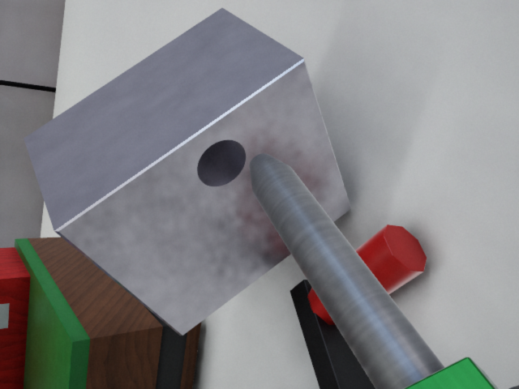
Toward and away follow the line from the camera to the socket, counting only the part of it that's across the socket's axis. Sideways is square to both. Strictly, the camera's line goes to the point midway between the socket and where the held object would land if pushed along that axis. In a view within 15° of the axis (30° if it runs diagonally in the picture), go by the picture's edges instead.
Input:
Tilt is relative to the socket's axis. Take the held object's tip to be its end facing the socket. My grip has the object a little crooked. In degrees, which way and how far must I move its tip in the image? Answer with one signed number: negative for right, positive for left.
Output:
7°
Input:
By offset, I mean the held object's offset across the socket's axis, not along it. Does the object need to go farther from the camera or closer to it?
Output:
Farther from the camera, by 3.1 mm.
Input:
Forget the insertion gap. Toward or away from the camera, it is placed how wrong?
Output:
Too much toward the camera
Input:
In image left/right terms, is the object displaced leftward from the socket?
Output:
No
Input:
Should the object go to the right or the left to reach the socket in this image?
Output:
The left
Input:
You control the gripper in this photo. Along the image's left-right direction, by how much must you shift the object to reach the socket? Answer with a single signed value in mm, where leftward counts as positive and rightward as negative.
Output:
+5.4 mm
